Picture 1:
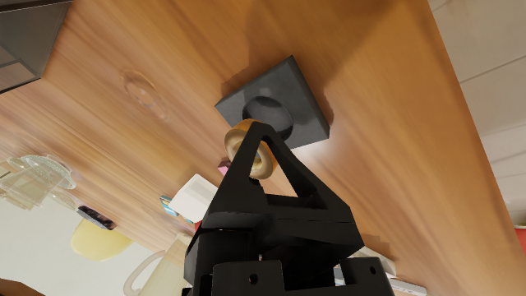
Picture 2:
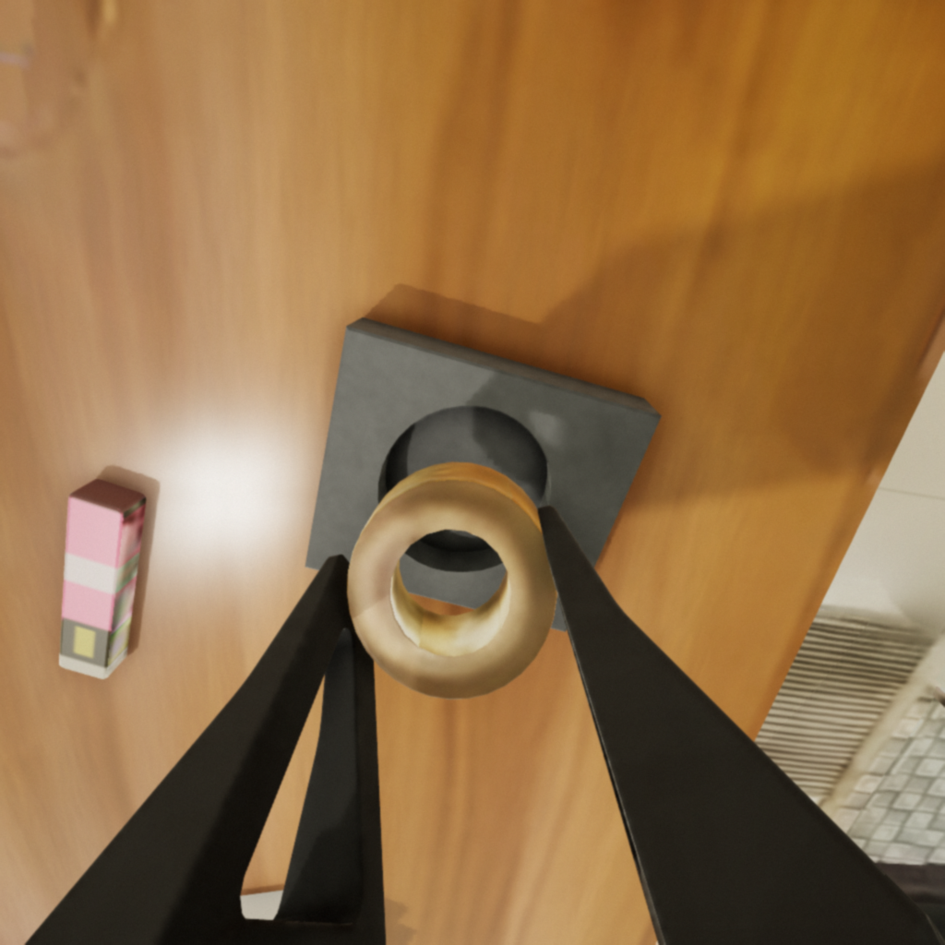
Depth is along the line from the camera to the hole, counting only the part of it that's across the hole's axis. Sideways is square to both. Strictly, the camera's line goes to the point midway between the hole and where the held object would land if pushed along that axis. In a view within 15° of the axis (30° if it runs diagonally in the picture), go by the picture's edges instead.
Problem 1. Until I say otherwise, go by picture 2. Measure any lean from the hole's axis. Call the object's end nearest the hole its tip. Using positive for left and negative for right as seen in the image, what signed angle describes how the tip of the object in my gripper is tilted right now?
-4°
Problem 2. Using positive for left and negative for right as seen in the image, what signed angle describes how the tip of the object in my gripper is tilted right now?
-4°
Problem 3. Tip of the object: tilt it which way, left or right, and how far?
4° to the left
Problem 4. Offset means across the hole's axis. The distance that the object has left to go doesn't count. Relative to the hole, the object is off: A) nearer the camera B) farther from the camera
B
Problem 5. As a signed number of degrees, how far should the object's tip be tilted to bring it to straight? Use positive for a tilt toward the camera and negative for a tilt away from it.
+11°
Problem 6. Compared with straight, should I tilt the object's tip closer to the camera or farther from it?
Closer to the camera.
